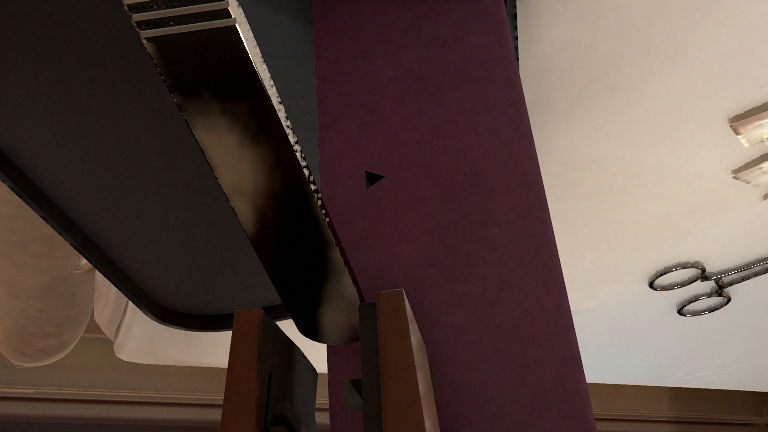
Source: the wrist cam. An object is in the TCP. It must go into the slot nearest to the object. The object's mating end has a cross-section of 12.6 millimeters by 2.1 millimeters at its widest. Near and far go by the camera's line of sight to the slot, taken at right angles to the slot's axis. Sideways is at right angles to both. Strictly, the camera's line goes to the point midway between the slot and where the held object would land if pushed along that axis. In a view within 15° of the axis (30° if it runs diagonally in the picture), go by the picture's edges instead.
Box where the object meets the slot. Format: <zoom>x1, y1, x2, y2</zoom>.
<zoom>130, 82, 480, 432</zoom>
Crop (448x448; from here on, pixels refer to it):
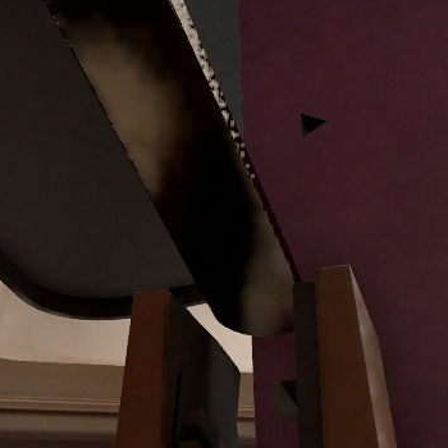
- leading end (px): (272, 329)
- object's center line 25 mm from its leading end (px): (224, 230)
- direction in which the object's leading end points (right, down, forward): [0.18, 0.59, 0.79]
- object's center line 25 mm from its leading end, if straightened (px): (222, 249)
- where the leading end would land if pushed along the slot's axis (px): (318, 403)
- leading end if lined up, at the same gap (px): (289, 318)
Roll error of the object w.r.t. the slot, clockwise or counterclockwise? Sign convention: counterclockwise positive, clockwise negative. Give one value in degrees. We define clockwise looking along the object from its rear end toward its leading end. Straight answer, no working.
-4.0
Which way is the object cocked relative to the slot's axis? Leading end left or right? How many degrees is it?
3.1° left
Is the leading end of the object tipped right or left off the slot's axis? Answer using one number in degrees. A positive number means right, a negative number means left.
-3.1
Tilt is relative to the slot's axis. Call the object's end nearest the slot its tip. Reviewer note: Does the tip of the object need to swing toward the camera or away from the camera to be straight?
The tip needs to swing 4.9° away from the camera.
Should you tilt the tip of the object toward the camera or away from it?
away
